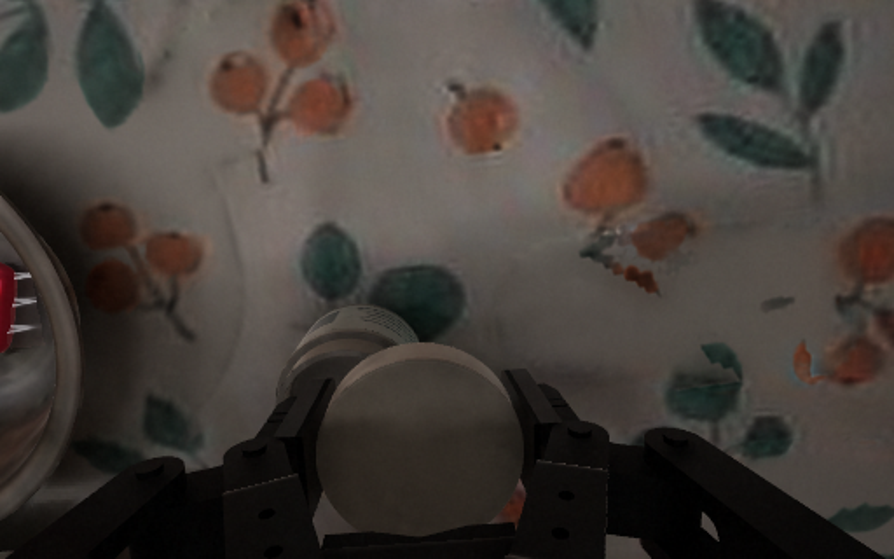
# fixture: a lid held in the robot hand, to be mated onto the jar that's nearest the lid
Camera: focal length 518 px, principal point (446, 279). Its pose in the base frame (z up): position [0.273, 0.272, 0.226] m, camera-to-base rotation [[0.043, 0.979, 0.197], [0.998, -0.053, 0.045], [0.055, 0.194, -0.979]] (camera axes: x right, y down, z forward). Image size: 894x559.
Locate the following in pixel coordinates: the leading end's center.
(420, 433)

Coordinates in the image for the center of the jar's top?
(345, 417)

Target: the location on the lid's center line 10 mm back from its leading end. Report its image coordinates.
(420, 453)

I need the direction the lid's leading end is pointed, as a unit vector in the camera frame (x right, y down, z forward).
[-0.05, -0.20, 0.98]

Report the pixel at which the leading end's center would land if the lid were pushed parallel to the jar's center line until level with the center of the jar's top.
(420, 402)

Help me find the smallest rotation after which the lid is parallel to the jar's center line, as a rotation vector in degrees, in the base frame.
[0, 0, 0]

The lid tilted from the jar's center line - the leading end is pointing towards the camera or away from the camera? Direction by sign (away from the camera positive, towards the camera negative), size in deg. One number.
0

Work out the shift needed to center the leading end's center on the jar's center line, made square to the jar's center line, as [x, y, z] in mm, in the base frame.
[3.3, -22.8, 0.0]

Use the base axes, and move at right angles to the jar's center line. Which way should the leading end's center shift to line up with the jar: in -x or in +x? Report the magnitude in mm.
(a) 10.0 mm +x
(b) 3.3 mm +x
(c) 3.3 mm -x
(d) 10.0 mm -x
b

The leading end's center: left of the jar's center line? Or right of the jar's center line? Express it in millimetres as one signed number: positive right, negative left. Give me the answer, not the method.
21.6

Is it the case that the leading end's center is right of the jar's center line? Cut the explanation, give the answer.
Yes

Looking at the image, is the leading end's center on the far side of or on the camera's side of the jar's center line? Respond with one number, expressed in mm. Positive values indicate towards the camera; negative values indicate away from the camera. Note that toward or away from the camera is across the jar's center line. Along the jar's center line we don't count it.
7.9
